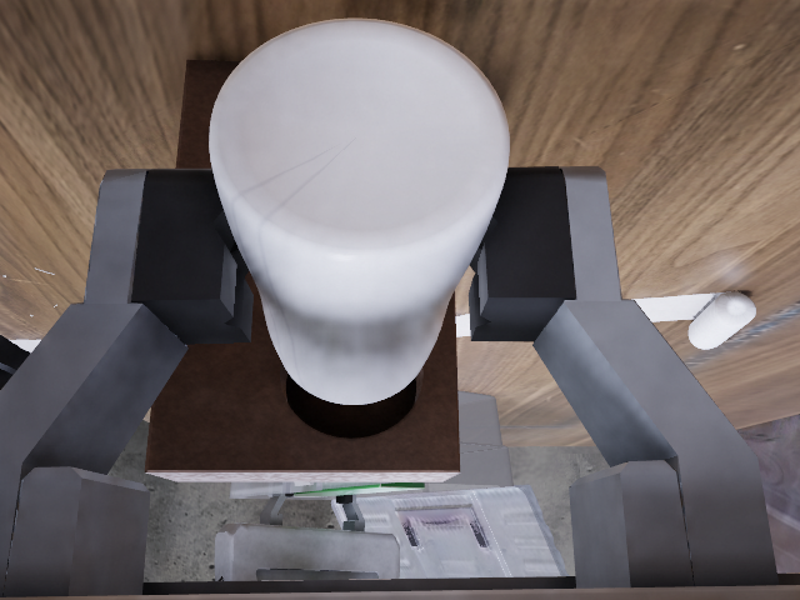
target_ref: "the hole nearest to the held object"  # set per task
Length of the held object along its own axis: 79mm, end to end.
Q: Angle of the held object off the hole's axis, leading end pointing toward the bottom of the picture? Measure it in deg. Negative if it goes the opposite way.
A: 1

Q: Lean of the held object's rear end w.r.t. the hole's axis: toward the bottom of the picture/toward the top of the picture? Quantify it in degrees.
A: Up, 1 deg

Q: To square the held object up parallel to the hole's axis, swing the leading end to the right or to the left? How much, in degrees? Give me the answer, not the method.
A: 0 deg

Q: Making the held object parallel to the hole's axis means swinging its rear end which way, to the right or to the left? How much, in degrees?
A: 0 deg

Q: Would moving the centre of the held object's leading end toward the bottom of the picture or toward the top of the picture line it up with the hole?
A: Down

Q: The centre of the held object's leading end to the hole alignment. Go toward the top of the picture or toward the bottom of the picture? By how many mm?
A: Down, 3.4 mm

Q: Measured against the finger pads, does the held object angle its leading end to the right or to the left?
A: Left

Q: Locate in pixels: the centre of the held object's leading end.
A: [353, 337]

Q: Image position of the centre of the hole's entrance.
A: [352, 371]

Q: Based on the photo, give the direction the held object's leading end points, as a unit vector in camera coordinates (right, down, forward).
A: [-0.07, 0.32, 0.95]

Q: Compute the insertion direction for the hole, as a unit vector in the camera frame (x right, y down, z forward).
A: [-0.07, 0.31, 0.95]

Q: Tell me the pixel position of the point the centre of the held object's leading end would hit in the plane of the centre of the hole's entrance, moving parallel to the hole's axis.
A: [353, 357]

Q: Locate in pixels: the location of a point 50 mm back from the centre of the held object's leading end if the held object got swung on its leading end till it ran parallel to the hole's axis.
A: [357, 245]

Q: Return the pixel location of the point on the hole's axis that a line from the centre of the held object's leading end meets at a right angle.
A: [352, 353]

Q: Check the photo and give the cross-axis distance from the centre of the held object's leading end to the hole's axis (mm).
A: 3.4 mm
